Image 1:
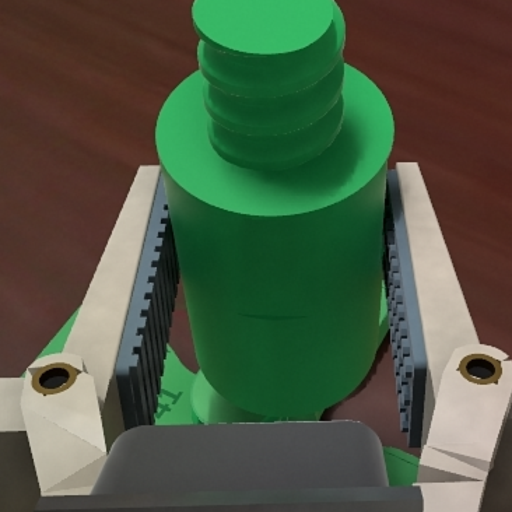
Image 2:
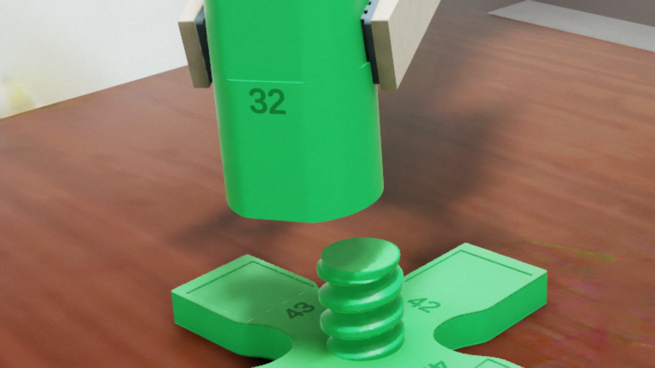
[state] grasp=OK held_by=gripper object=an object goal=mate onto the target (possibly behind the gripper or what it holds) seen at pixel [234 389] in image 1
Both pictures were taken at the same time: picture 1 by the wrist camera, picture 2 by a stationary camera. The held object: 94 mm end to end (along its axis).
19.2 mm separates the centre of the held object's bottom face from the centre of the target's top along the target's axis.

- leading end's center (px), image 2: (305,191)
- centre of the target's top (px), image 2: (360,254)
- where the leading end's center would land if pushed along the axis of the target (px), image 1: (291,376)

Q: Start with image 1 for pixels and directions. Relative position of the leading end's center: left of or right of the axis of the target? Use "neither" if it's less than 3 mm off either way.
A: right
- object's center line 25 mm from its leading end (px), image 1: (283,267)
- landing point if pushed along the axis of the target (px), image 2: (309,255)

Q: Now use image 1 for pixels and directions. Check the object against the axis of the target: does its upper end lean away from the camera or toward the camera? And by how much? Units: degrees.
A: 0 degrees
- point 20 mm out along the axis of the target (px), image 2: (357,187)

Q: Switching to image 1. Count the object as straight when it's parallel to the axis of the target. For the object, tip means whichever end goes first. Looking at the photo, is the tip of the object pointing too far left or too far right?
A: It's pointing too far left.

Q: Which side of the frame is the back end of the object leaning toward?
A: Right
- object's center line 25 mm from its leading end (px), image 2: (297,102)
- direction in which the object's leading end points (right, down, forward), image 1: [-0.02, 0.68, 0.73]
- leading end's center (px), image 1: (286,333)

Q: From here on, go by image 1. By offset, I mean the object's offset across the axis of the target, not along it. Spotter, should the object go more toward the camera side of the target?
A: Yes

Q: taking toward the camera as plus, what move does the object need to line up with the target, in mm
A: +0.8 mm
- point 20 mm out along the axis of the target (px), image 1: (226,344)

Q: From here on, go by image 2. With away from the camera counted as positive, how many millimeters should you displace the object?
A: -1.1 mm

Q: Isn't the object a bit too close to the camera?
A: No
